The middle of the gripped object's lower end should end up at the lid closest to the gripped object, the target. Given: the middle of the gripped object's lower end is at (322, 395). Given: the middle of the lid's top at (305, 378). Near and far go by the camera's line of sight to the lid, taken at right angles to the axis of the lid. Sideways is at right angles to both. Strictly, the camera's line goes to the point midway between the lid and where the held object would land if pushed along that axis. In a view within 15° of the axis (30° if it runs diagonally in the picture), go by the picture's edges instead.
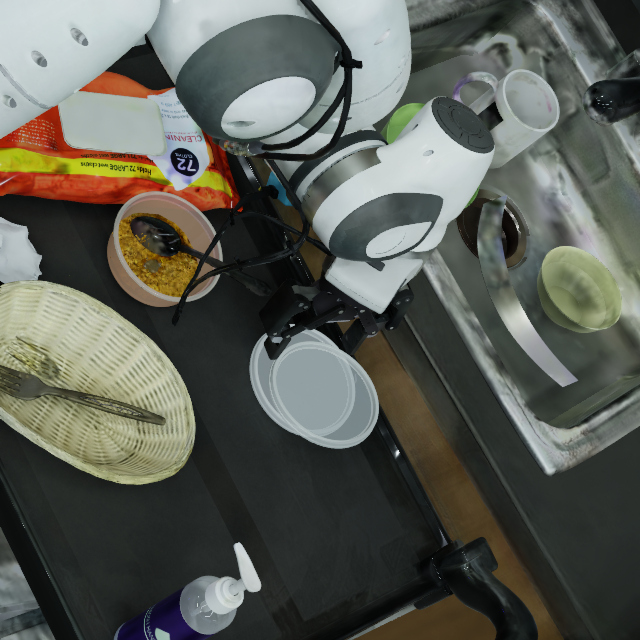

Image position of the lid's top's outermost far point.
(342, 352)
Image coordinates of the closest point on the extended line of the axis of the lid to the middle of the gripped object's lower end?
(311, 373)
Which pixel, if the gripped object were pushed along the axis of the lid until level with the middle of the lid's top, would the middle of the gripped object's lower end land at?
(317, 399)
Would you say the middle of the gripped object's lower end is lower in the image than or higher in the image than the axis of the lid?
Lower
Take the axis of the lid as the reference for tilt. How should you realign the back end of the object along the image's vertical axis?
Tilt it down
